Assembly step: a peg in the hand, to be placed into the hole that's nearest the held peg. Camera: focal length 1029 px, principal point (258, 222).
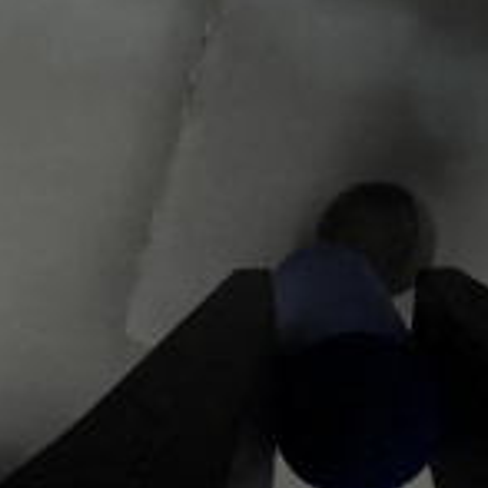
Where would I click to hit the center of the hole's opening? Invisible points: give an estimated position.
(377, 241)

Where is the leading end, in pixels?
(323, 299)

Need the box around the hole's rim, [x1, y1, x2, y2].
[318, 182, 436, 298]

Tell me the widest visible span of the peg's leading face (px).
116 px

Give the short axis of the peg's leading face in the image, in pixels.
112 px

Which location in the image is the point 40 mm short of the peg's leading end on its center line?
(349, 388)

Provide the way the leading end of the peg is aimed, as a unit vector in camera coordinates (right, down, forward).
[0.00, -0.15, 0.99]

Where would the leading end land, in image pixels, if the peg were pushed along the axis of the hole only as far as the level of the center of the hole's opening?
(321, 294)

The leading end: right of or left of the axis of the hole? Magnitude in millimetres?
Left, 7.8 mm

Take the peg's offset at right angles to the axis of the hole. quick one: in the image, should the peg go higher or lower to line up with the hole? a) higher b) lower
a

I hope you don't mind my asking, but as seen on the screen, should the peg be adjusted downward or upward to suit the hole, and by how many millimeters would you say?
Upward, 7.7 mm
